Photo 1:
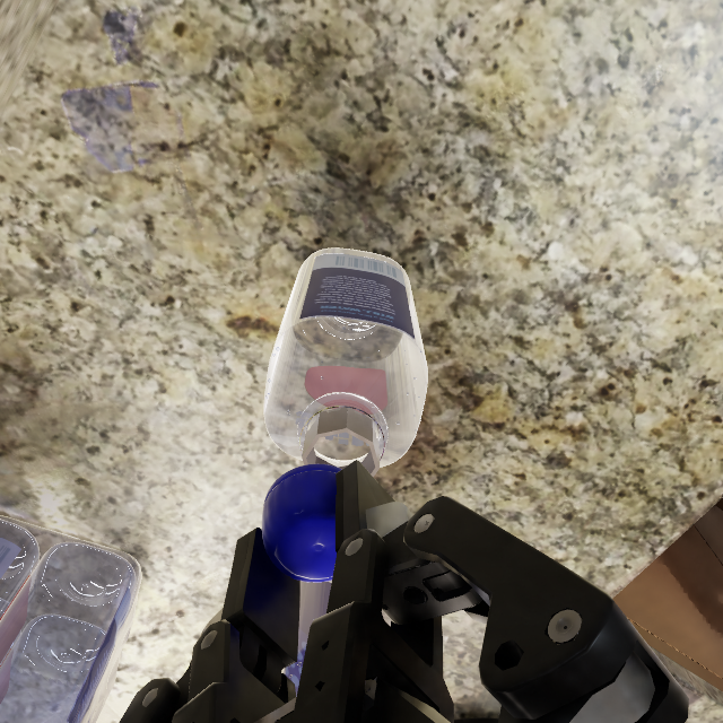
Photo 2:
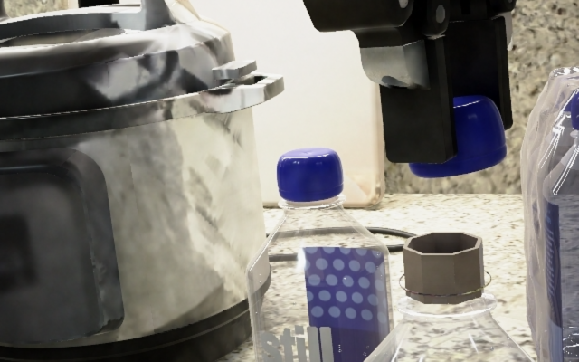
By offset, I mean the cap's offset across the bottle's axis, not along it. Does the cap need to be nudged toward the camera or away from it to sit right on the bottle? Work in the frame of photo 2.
Toward it

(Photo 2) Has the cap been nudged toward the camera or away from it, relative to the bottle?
Away from it

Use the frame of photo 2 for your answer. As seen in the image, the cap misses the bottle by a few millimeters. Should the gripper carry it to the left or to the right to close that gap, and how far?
To the left, 6.7 mm

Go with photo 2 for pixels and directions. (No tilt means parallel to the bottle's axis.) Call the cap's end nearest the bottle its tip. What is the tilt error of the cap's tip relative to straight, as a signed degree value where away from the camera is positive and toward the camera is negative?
-1.9°

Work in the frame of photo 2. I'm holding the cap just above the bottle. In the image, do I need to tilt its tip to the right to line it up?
No
